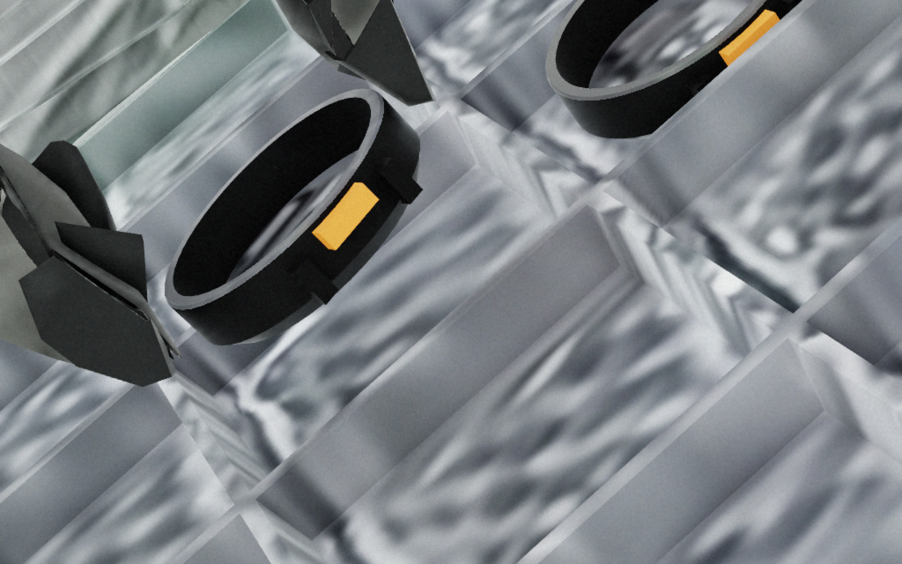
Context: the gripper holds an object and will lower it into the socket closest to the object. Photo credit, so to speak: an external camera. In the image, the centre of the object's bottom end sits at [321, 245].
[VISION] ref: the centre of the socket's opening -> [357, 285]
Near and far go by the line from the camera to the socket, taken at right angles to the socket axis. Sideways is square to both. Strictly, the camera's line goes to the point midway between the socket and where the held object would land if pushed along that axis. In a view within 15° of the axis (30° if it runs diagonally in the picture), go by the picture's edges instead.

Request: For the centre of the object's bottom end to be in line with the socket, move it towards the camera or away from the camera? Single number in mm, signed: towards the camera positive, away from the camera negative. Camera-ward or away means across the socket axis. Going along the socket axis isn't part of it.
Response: 0.2
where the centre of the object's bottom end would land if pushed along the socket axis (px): [356, 285]
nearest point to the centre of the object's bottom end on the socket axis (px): [322, 245]
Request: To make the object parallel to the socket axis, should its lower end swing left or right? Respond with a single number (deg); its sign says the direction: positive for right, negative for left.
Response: -5
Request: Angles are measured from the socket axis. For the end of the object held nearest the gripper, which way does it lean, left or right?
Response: left
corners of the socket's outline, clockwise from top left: [163, 360], [447, 110], [580, 198], [250, 492]
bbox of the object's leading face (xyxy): [221, 145, 425, 350]
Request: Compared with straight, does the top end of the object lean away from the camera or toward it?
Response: away
